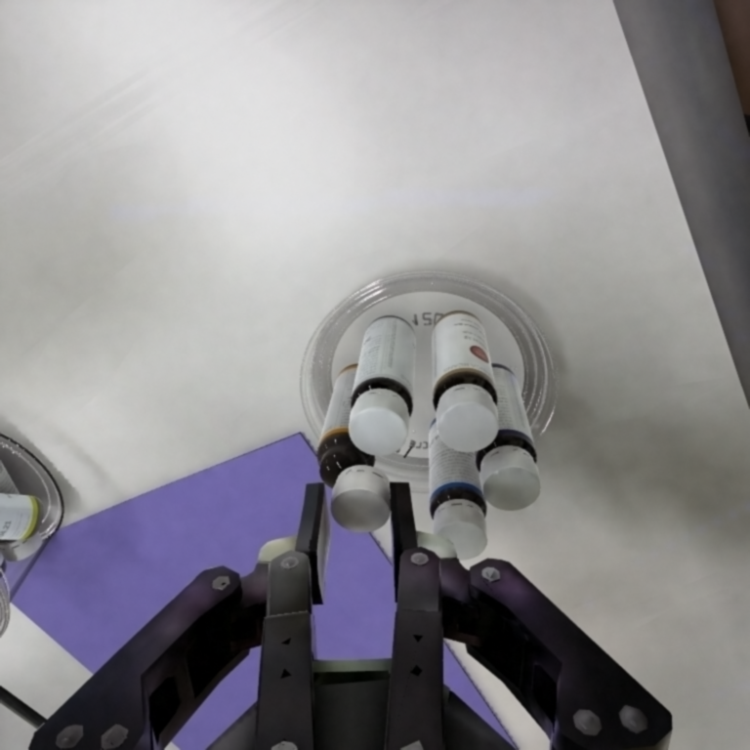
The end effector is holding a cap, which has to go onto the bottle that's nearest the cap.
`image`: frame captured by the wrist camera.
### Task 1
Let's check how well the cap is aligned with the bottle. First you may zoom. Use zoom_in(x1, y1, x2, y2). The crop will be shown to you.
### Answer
zoom_in(310, 390, 460, 540)
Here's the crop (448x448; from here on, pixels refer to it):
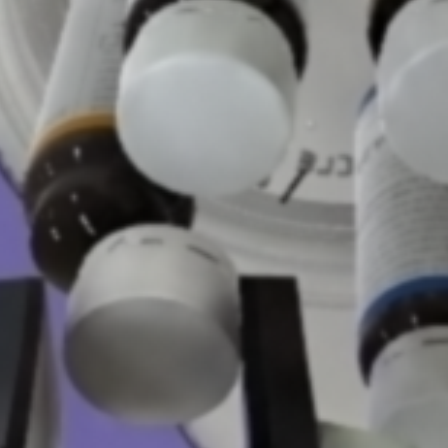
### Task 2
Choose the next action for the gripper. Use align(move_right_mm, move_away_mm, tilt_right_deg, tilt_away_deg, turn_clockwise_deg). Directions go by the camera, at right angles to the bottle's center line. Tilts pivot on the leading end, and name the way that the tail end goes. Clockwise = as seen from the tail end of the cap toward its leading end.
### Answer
align(-8.6, 3.1, -1, -1, 0)
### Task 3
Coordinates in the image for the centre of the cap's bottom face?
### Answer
(160,287)
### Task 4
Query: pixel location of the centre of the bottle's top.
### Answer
(98,249)
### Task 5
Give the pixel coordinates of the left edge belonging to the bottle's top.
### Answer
(29,237)
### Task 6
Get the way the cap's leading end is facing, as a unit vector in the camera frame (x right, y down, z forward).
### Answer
[0.07, -0.51, 0.86]
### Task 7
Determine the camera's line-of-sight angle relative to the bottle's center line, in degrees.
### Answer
40 degrees
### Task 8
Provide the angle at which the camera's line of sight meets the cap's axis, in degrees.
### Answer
42 degrees
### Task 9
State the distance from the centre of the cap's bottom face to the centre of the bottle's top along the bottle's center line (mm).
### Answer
8.7 mm
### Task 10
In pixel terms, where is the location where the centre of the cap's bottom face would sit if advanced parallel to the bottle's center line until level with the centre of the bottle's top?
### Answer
(166,243)
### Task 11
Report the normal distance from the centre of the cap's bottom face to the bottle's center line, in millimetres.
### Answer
9.1 mm
